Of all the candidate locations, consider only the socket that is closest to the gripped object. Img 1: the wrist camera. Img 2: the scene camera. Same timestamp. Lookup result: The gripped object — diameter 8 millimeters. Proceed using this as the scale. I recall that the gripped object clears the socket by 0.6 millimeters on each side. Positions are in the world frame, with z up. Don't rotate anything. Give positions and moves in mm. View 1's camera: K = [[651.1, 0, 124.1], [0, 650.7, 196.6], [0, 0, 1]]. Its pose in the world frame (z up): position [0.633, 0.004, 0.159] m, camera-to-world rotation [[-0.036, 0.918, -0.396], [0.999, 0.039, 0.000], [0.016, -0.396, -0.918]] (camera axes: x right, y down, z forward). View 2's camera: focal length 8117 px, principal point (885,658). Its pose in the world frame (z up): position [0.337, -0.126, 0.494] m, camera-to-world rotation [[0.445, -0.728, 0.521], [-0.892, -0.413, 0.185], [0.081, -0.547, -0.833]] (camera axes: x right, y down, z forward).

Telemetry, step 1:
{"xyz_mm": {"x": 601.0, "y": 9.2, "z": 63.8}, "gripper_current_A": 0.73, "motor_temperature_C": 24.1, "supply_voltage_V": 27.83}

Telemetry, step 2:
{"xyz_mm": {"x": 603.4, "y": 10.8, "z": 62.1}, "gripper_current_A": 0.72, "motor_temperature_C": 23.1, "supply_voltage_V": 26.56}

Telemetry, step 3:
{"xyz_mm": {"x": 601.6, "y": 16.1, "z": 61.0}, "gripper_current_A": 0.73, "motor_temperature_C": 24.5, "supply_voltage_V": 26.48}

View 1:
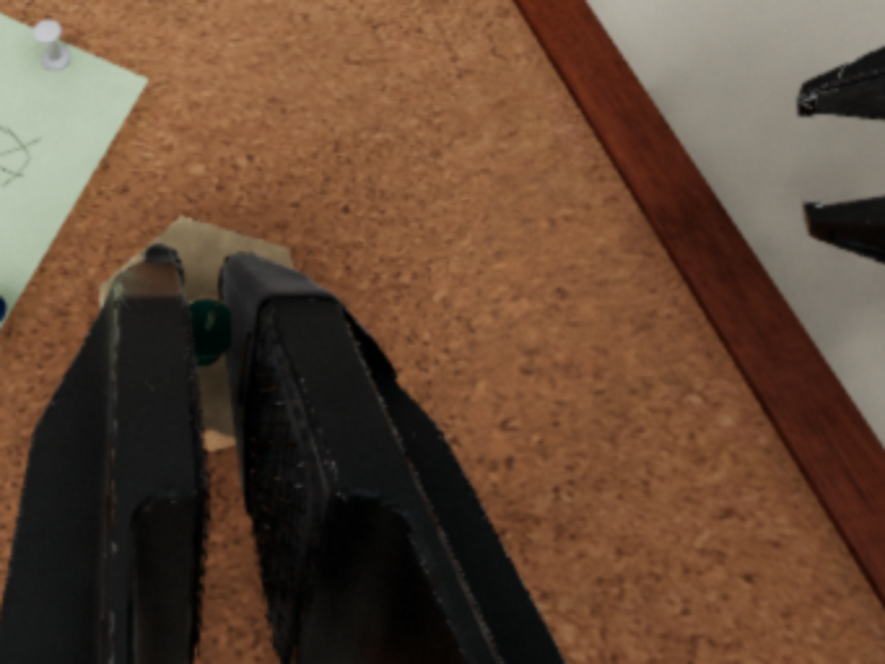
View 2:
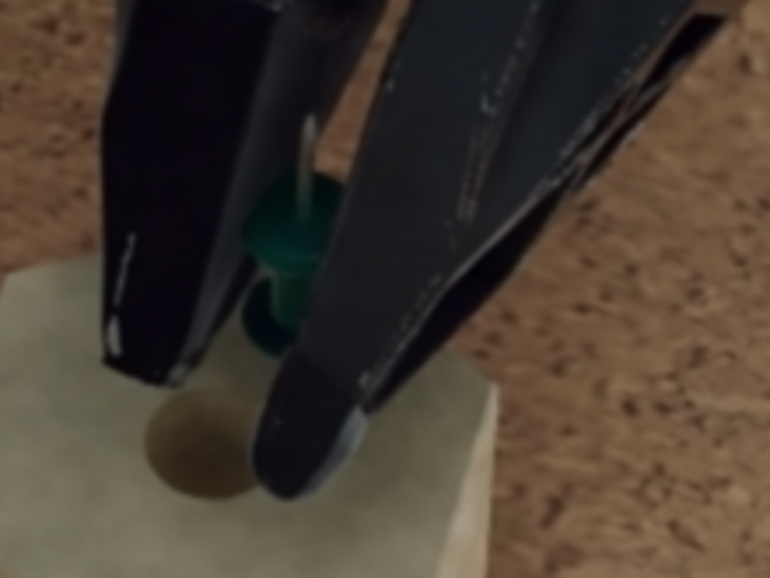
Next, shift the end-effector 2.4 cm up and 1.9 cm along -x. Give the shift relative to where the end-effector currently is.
{"x": -19.0, "y": 0.0, "z": 24.0}

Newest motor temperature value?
24.5 C

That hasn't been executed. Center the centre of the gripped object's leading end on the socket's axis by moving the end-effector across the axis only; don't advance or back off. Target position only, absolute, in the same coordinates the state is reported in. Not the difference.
{"x": 595.9, "y": 18.9, "z": 61.0}

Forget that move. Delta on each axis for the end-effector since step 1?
{"x": 0.6, "y": 6.9, "z": -2.8}
